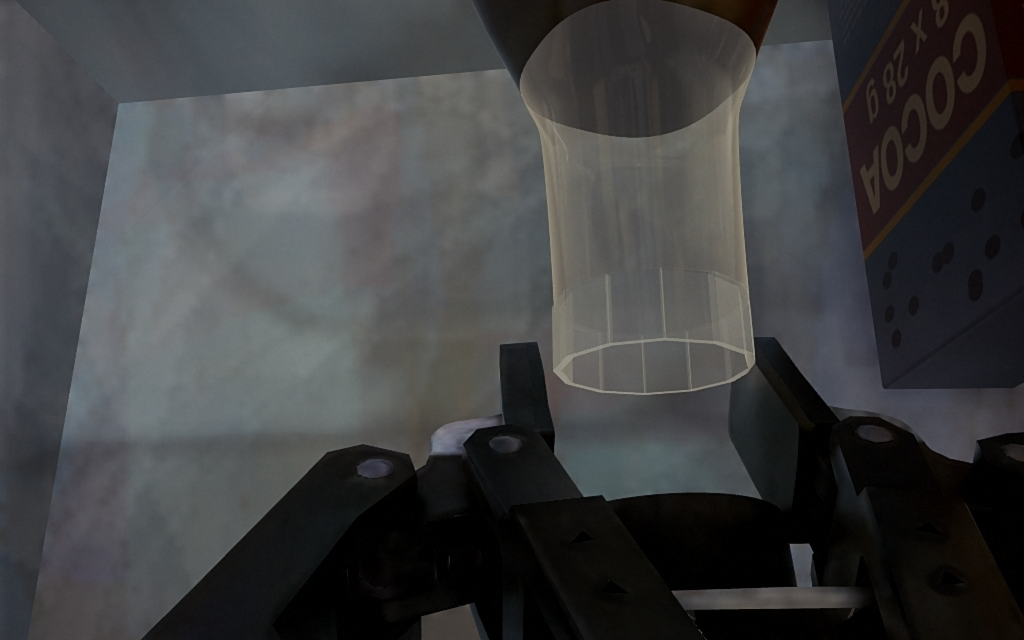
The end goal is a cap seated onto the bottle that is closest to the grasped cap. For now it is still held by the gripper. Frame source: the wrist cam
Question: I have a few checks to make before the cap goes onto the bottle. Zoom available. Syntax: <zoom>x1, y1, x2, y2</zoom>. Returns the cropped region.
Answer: <zoom>470, 220, 890, 640</zoom>
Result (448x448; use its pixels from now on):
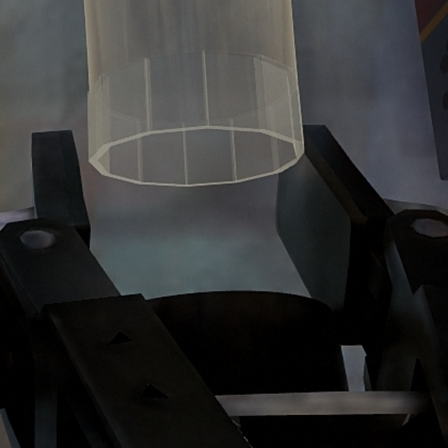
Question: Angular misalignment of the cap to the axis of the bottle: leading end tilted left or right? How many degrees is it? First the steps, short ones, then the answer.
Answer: Leading end at (202, 327)
10 mm back along its center line: (209, 392)
If it were straight, that would be at (205, 393)
The difference has a component of 3.7 px right
At about 6.57 px/mm, that's 3.7 / 6.57 = 0.6 mm
Its rear end leans asin(0.6 / 10) = 3° that way, so its leading end points left
Answer: left, 3°
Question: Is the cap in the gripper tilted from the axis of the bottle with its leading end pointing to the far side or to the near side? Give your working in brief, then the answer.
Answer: If it were straight, the cap would be seen about 84° from end-on
It's seen about 76° from end-on
Its rear end leans 84 - 76 = 8° to the near side, so its leading end points to the far side
Answer: far side
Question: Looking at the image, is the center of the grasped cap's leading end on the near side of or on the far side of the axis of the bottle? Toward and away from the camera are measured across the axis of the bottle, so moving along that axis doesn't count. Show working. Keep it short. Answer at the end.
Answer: Leading end at (202, 327), bottle at (195, 159)
Gap along the axis ≈ 26.9 mm
Pushed straight on, it lands at (193, 163)
Its miss has a component of 3.7 px to the far side
Scale that way ≈ 1.62 px/mm
Offset = 3.7 / 1.62 = 2.3 mm
Answer: far side
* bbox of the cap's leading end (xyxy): [74, 290, 333, 356]
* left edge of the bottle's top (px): (89, 164)
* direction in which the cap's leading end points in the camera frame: [-0.04, -0.89, 0.46]
